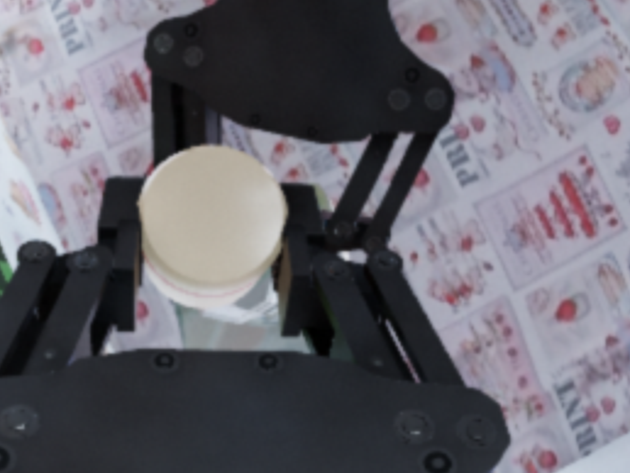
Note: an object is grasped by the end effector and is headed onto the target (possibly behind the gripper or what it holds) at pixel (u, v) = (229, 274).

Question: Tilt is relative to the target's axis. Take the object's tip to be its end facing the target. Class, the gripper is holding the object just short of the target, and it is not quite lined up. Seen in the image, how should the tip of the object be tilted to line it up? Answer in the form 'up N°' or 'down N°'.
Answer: up 10.9°
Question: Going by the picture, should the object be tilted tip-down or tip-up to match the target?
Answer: tip-up
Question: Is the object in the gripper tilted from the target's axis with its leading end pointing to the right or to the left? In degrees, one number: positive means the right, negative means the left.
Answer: -15.4
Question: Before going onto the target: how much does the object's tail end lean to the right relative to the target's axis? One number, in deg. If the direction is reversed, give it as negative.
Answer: 15.4
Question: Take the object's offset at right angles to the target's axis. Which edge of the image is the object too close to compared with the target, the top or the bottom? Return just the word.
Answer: top
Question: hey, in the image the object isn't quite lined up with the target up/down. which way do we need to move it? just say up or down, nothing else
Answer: down
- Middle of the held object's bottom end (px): (204, 246)
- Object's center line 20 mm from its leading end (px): (210, 226)
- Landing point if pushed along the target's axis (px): (209, 247)
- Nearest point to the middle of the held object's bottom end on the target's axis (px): (225, 274)
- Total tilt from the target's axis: 19.0°
